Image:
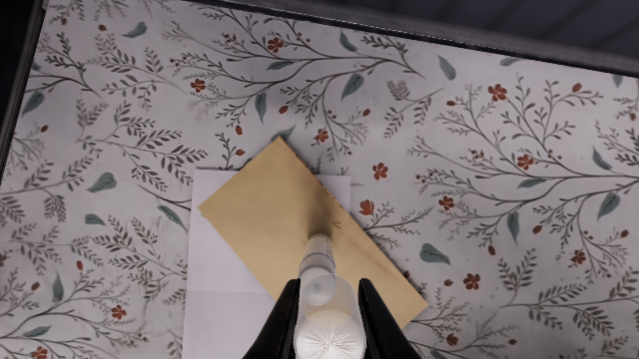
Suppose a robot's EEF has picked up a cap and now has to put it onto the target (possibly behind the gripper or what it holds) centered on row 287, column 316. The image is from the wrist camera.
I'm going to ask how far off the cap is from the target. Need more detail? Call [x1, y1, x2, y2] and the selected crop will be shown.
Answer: [250, 229, 380, 359]
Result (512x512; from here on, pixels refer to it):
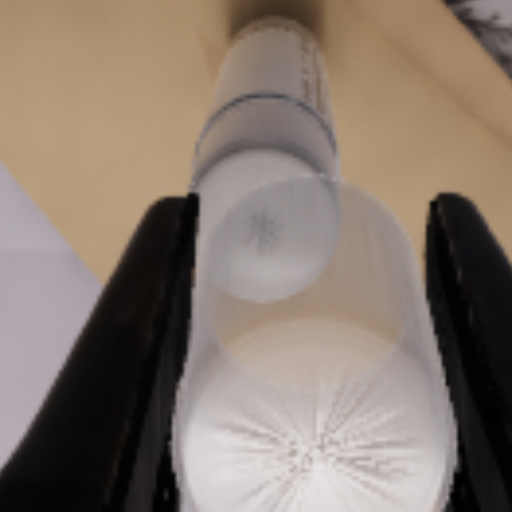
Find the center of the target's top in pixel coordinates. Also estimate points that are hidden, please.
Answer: (261, 229)
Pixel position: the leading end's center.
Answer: (307, 284)
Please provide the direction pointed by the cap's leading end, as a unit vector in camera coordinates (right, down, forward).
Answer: [0.02, -0.04, 1.00]
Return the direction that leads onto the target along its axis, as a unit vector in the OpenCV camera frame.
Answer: [0.02, 0.05, 1.00]
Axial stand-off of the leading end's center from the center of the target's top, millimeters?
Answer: 24 mm
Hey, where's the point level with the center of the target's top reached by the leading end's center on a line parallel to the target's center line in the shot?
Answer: (304, 198)
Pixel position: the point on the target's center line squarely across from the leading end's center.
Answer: (253, 322)
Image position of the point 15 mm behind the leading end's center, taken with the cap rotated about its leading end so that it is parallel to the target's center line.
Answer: (310, 360)
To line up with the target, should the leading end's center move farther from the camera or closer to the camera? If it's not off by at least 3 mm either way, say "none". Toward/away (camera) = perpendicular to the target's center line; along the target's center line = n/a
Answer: Farther
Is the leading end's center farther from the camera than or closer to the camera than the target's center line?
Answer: Closer
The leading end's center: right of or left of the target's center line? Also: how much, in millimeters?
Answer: 6 mm right
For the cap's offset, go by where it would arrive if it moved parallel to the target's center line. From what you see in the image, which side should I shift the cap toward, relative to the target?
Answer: The left
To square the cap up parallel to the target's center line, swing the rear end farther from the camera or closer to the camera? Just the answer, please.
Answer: Closer
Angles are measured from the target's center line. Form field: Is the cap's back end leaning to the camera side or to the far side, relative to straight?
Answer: The back end leans 4.9° to the far side.
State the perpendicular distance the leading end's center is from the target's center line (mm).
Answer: 8
